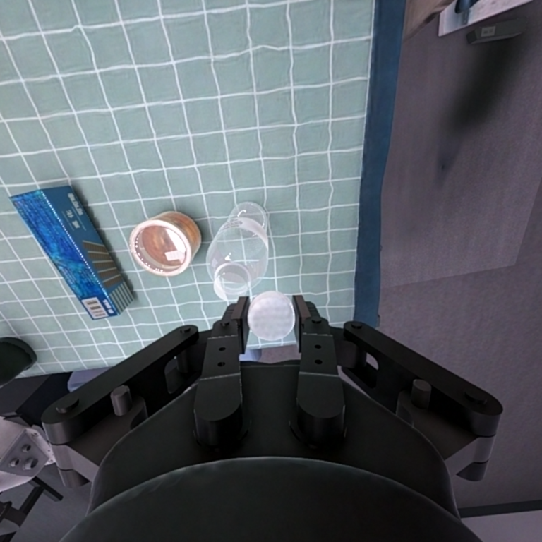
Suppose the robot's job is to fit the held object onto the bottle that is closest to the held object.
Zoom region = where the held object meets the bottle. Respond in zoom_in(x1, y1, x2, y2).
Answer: zoom_in(170, 240, 340, 410)
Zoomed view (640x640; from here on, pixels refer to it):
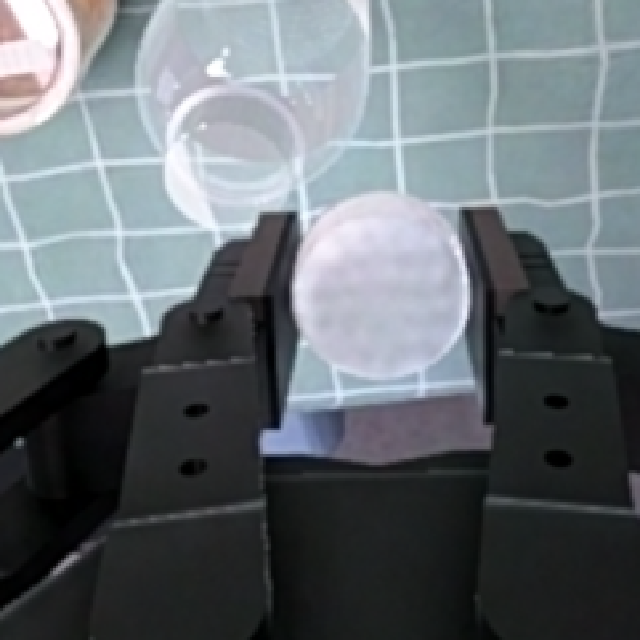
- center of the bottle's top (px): (227, 179)
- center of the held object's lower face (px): (380, 268)
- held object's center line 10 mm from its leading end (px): (380, 292)
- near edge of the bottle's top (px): (231, 123)
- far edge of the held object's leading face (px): (368, 343)
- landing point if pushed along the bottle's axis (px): (377, 193)

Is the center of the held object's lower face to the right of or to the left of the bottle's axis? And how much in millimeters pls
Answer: 31 mm right

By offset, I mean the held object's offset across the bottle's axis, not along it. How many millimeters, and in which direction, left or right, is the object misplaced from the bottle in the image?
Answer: 31 mm, right

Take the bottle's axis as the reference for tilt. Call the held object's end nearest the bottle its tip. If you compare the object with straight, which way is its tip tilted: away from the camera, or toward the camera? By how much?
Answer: Away from the camera, 12.8 degrees

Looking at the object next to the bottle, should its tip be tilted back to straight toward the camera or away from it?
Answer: Its tip should be tilted back toward the camera.

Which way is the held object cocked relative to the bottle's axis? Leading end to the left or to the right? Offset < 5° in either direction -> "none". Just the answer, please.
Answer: none
